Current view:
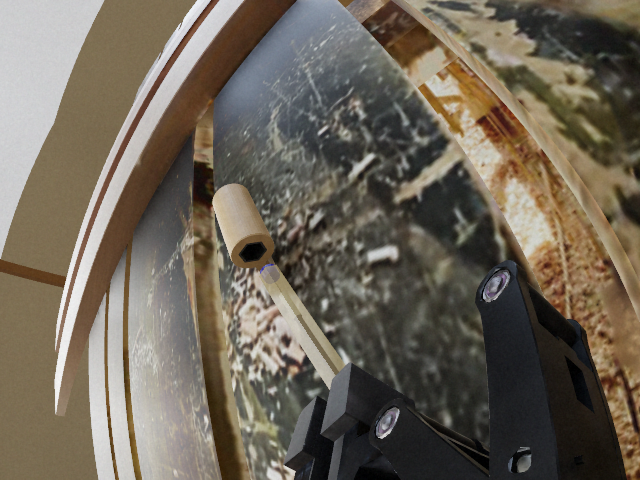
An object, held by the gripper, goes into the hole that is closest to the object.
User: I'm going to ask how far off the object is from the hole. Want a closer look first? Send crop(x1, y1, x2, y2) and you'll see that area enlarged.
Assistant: crop(160, 170, 350, 360)
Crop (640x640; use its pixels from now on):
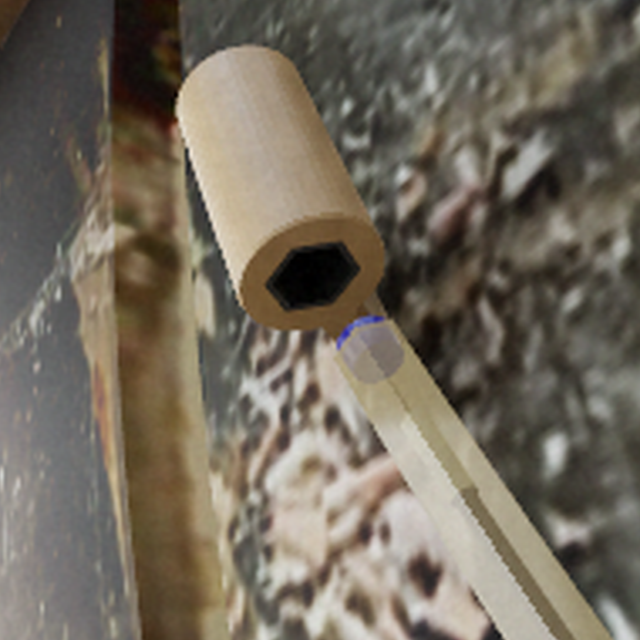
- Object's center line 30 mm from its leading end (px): (510, 566)
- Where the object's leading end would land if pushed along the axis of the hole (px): (316, 233)
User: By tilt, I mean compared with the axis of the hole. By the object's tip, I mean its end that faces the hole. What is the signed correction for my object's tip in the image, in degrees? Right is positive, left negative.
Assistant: 5.2°
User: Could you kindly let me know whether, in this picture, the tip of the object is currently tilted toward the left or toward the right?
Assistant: The tip is tilted toward the left.
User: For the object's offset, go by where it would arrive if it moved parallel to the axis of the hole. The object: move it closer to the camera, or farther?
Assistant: Farther
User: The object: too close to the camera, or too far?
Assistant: Too close
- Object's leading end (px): (362, 336)
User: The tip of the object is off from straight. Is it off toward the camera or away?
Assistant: away
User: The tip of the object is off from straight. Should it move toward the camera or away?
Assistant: toward
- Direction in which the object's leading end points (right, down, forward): [-0.50, -0.57, 0.66]
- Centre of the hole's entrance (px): (313, 277)
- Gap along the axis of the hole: 15.5 mm
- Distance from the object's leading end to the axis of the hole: 6.4 mm
